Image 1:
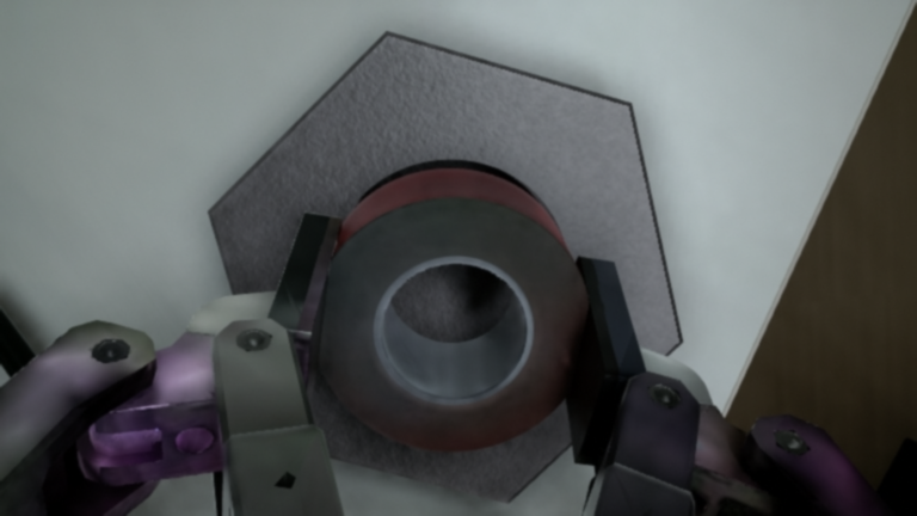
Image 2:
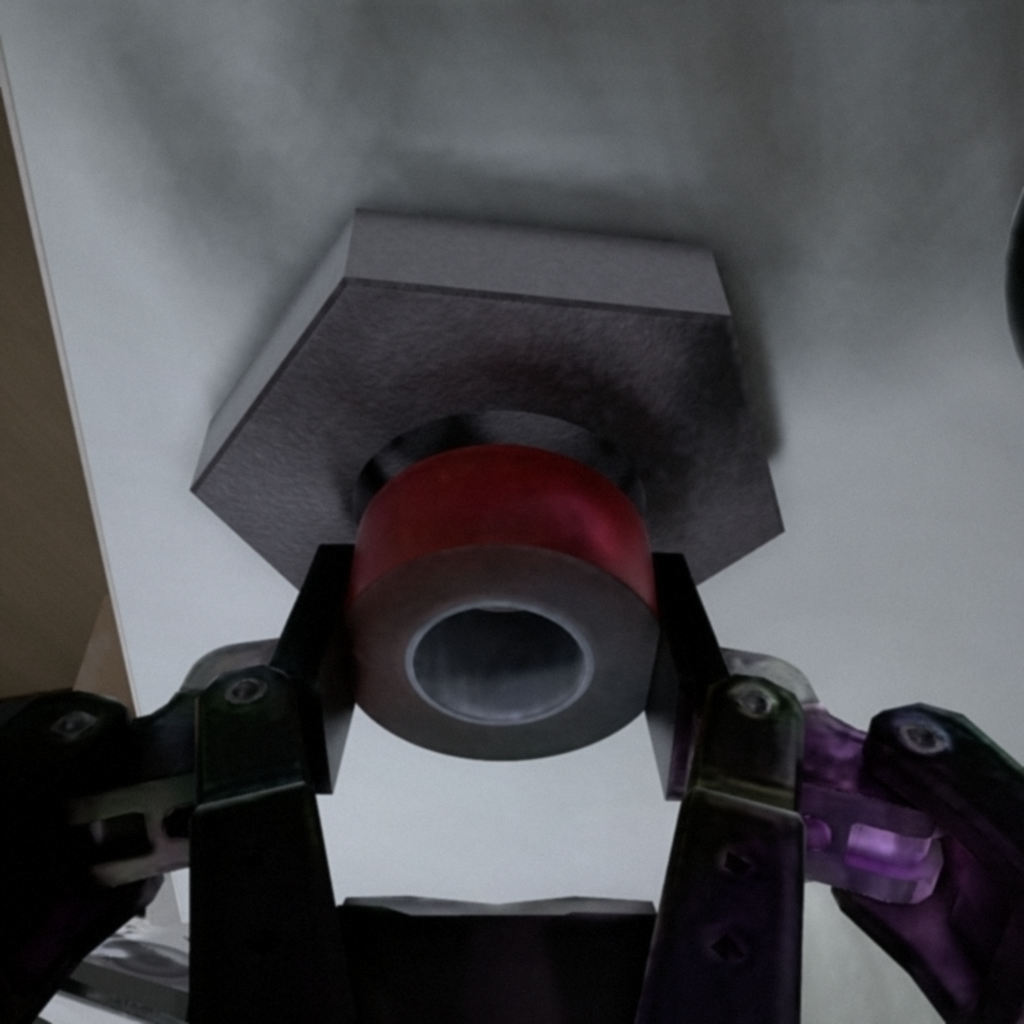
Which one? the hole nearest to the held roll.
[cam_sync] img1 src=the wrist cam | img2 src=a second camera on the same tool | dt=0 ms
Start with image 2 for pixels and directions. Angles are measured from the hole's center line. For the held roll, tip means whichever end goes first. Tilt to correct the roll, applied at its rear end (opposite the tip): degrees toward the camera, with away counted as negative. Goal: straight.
-11°
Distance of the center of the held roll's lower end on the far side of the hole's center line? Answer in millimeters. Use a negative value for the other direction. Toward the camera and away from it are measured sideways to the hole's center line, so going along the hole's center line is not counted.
0.1
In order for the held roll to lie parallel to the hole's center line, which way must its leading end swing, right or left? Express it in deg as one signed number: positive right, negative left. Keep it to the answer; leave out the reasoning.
-2
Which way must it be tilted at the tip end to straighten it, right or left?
left
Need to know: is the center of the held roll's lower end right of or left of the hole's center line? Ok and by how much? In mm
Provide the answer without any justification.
right, 0.4 mm
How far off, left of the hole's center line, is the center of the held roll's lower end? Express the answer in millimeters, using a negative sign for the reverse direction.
-0.4
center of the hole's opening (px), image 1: (450, 278)
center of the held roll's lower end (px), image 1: (449, 285)
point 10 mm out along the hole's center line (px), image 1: (451, 286)
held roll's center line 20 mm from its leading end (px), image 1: (452, 323)
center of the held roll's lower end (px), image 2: (503, 559)
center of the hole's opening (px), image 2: (500, 514)
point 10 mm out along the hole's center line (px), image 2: (501, 557)
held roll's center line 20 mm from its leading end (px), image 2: (501, 644)
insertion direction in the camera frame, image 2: [-0.02, -0.77, 0.64]
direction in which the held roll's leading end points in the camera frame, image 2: [0.01, -0.64, 0.77]
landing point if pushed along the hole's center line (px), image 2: (502, 514)
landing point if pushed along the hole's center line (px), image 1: (448, 277)
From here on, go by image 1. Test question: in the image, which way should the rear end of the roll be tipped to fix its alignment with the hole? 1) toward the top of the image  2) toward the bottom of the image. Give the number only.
1
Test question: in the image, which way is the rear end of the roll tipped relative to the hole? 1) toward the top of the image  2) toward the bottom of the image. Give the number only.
2
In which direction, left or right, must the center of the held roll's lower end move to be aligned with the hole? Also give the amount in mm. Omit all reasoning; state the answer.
right, 0.4 mm
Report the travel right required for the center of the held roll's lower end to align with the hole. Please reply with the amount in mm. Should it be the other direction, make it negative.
0.4
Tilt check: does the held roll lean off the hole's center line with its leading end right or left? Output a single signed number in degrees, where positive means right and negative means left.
0
